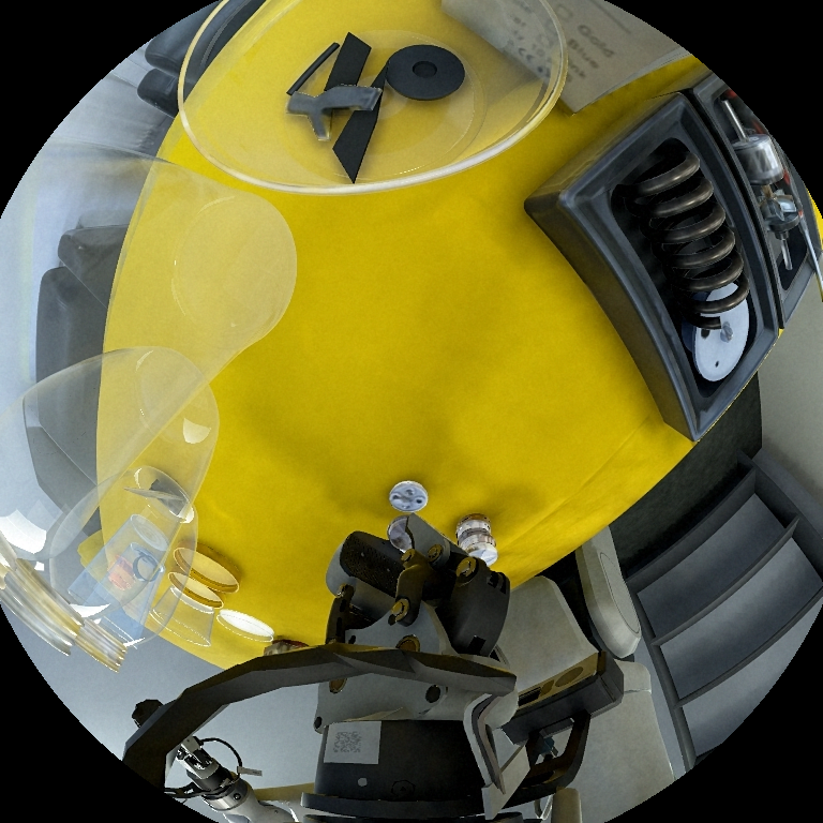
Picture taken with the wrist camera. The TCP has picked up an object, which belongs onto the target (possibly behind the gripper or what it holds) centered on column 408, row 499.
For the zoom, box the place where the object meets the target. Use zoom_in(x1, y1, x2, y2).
zoom_in(360, 450, 470, 560)
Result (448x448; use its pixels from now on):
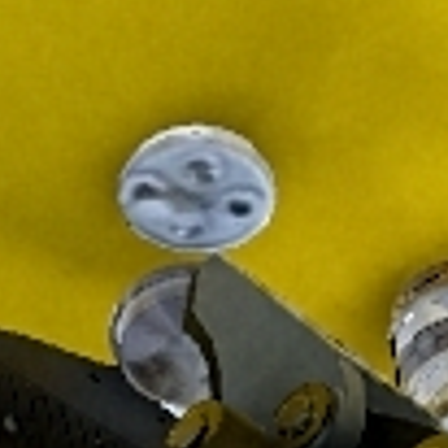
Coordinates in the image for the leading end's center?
(196, 326)
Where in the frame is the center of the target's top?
(197, 202)
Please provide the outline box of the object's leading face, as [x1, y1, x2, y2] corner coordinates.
[110, 259, 280, 387]
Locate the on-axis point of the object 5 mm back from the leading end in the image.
(196, 347)
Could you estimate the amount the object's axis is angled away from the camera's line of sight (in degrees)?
39.8
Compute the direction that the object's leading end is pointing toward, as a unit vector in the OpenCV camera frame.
[-0.02, -0.31, 0.95]
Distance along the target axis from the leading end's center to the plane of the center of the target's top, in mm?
26 mm
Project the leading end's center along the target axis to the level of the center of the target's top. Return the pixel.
(197, 208)
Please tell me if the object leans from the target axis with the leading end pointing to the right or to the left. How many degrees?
0.8° left
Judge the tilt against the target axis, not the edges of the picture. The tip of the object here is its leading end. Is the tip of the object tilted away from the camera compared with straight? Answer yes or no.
yes
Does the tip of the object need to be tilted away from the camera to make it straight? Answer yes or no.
no
